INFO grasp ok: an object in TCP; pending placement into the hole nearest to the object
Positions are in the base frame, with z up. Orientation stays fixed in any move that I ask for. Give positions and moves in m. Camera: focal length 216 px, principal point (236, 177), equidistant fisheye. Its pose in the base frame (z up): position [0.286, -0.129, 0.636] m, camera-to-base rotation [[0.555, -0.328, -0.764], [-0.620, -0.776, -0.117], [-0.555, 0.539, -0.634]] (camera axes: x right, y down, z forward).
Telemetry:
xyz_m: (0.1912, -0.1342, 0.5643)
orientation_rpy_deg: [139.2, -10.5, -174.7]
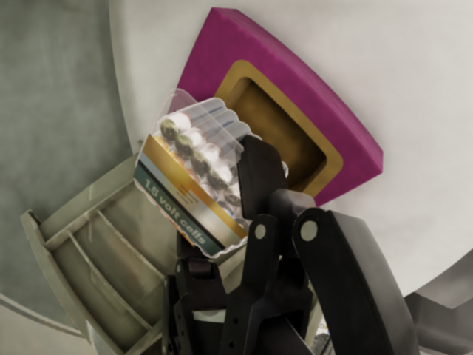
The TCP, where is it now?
(0.1912, -0.1342, 0.5643)
